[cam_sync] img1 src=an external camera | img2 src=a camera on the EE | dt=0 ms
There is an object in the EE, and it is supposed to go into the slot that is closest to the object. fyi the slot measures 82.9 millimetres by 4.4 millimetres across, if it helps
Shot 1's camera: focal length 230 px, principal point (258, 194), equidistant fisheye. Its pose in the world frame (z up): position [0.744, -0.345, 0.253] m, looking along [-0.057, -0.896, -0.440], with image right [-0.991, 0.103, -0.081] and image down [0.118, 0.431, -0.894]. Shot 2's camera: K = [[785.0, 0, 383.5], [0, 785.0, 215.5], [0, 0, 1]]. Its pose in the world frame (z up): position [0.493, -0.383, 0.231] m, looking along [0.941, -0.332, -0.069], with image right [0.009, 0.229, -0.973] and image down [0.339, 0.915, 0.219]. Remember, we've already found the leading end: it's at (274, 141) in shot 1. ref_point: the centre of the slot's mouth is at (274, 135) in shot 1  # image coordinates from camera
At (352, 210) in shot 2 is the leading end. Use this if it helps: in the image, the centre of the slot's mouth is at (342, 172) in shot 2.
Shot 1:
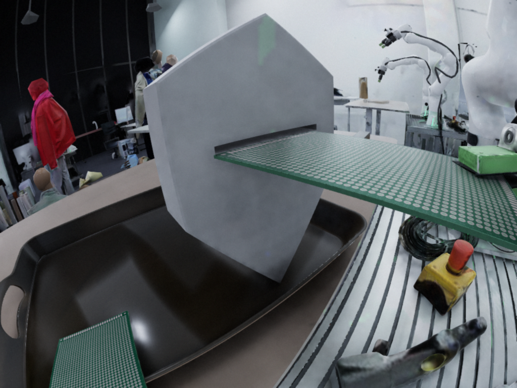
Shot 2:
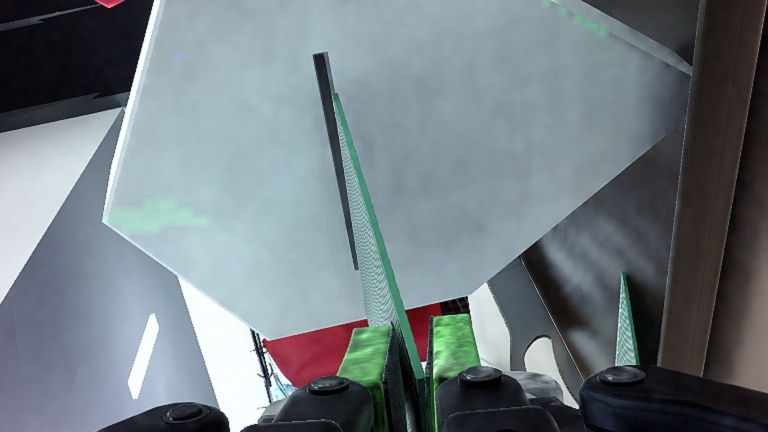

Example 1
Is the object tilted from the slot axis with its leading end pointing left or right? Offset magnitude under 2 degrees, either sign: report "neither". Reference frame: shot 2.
neither
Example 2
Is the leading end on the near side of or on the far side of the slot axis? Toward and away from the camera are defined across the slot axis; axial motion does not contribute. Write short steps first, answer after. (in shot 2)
Shot 2: leading end at (352, 210), slot at (342, 172)
Shot 1: leading end at (274, 141), slot at (274, 135)
Let g be the gap along the axis, d the offset away from shot 2's camera, and s the offset to the right in shot 2
s ≈ -0.1 mm
In shot 2 it looks 12.3 mm out along the axis: 0.56 g + 0.83 d = 12.3
In shot 1 it looks 0.0 mm out along the axis: 0.69 g - 0.68 d + 0.25 s = 0.0
Solving: g = 8.8 mm, d = 8.9 mm
Final answer: far side
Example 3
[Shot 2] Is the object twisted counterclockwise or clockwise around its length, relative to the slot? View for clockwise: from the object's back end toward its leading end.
clockwise
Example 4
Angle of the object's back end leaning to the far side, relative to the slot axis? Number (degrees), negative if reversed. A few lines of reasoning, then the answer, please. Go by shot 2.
If it were straight, the object would be seen about 37° from end-on
It's seen about 31° from end-on
Its back end leans 37 - 31 = 6° to the near side, so its leading end points to the far side
Final answer: -6
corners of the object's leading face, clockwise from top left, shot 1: (213, 154), (313, 131), (313, 133), (213, 158)
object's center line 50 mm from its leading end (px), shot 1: (359, 155)
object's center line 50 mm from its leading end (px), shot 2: (377, 306)
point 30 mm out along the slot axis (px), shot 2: (357, 228)
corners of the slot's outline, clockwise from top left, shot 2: (312, 54), (327, 51), (367, 268), (354, 270)
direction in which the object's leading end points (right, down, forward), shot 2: [-0.17, -0.51, 0.84]
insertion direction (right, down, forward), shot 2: [-0.19, -0.58, 0.79]
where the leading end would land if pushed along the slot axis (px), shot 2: (348, 194)
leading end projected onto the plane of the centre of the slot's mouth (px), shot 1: (263, 139)
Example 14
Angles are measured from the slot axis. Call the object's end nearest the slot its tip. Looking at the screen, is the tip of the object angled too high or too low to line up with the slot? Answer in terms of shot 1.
Too low
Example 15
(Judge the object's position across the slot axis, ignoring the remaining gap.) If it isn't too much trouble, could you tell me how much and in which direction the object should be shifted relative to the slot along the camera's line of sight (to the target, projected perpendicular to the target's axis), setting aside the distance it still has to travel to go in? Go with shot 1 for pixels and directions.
8.3 mm away from the camera
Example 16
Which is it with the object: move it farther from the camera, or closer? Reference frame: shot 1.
Move it farther from the camera, 8.3 mm.
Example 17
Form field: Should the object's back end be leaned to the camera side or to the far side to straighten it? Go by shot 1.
The back end should be leaned 5° to the camera side.
